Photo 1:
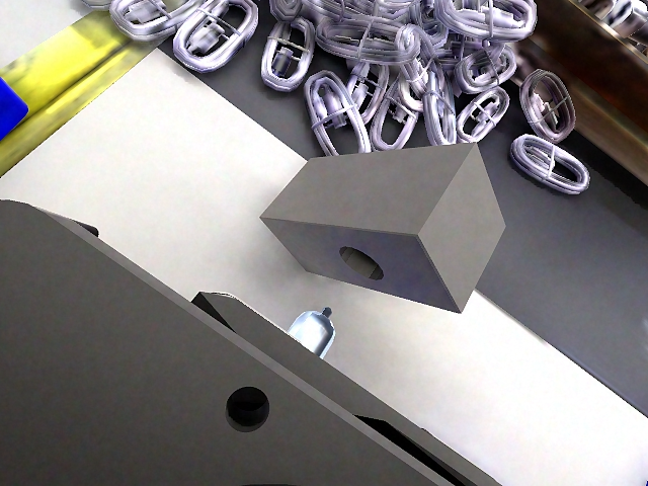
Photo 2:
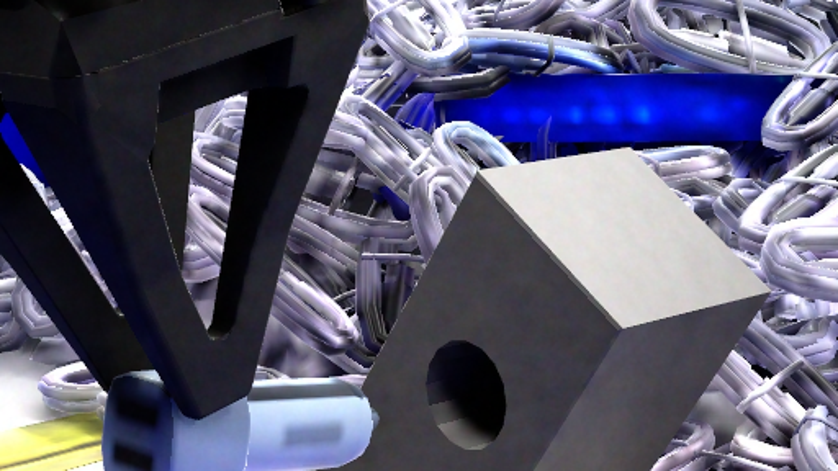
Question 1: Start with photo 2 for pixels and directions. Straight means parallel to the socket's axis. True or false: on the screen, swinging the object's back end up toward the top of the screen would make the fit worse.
True
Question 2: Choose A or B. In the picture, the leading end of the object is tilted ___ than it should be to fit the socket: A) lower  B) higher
A
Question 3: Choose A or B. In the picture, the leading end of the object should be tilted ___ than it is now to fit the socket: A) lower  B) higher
B
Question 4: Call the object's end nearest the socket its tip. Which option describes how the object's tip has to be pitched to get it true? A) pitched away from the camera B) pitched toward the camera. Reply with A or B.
B
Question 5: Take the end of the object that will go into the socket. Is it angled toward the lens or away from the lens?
Away from the lens
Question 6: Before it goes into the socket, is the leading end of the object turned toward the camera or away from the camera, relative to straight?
away
